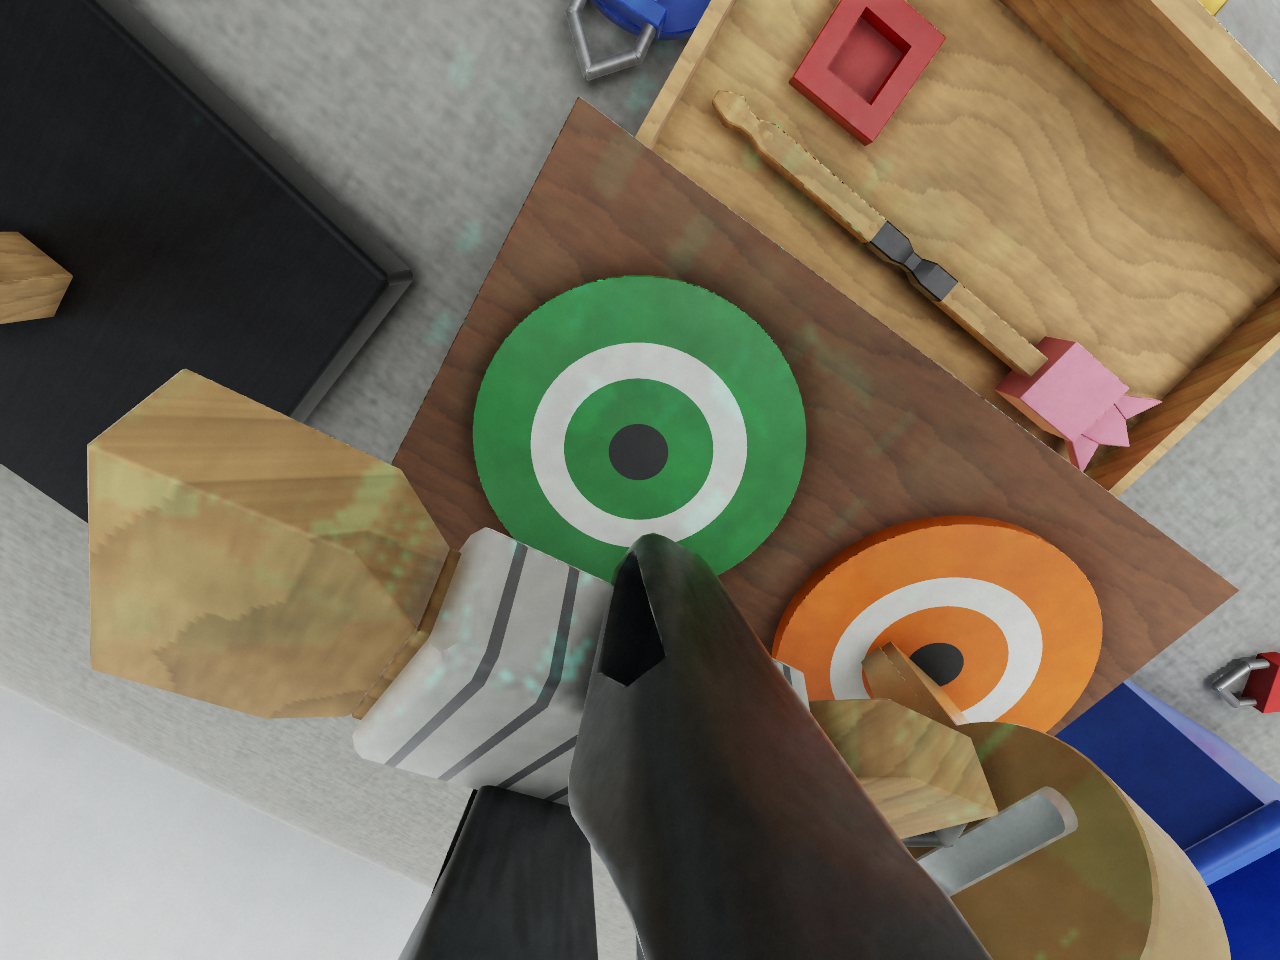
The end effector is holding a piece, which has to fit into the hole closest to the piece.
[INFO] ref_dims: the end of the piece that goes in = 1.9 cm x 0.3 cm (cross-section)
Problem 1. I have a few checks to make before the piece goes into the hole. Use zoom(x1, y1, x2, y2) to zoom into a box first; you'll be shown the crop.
zoom(840, 630, 1170, 960)
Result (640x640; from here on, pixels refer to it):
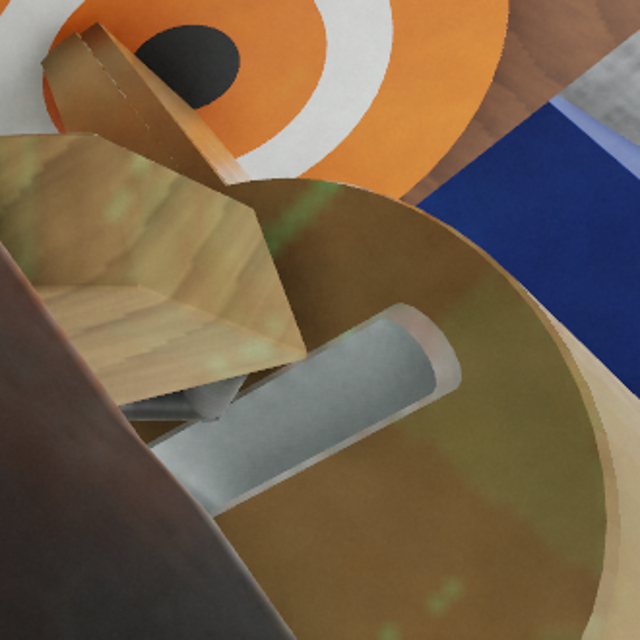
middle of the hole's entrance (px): (279, 424)
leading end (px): (215, 399)
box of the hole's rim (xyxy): [141, 321, 435, 524]
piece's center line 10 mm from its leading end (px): (119, 364)
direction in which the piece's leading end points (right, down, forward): [0.82, 0.45, 0.35]
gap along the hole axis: 2.3 mm
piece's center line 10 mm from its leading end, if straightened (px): (126, 327)
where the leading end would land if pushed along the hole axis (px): (234, 415)
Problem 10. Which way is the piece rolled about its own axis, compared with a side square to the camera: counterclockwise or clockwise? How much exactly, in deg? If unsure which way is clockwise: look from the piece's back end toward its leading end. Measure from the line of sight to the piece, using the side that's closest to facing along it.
28° counterclockwise
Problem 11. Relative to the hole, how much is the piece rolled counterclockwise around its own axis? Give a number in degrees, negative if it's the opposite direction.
-17
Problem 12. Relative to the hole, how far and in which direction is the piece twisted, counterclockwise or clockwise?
It's twisted 17° clockwise.
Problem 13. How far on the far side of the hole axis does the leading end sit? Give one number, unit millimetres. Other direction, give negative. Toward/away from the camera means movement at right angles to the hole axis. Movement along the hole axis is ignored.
2.6
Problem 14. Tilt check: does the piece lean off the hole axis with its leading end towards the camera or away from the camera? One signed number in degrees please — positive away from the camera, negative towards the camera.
5
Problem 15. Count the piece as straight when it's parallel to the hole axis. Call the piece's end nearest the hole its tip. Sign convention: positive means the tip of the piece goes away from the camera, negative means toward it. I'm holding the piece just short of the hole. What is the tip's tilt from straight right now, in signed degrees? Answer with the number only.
5
